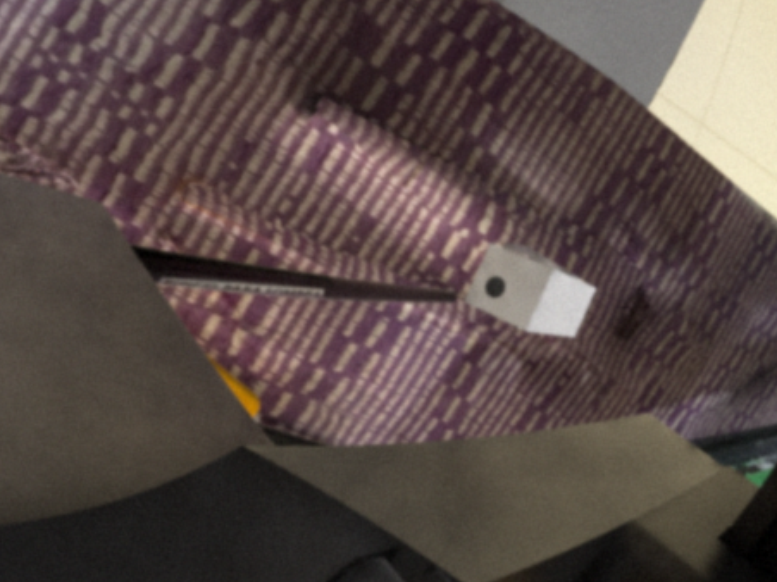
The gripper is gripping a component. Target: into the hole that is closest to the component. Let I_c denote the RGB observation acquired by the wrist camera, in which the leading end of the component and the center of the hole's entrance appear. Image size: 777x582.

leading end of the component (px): (453, 296)
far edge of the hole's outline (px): (486, 284)
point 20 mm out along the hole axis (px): (468, 279)
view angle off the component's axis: 30°
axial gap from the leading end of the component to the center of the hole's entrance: 12 mm
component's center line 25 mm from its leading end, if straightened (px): (411, 286)
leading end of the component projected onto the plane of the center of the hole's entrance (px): (470, 300)
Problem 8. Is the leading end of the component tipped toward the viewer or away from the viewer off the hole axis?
toward
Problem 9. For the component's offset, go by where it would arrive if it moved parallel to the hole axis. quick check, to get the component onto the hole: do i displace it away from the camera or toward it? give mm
toward the camera, 6 mm
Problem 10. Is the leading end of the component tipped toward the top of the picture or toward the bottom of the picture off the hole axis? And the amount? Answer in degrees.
5° up
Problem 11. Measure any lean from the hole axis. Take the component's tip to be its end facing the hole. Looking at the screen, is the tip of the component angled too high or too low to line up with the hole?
Too high
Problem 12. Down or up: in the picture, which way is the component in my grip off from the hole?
down
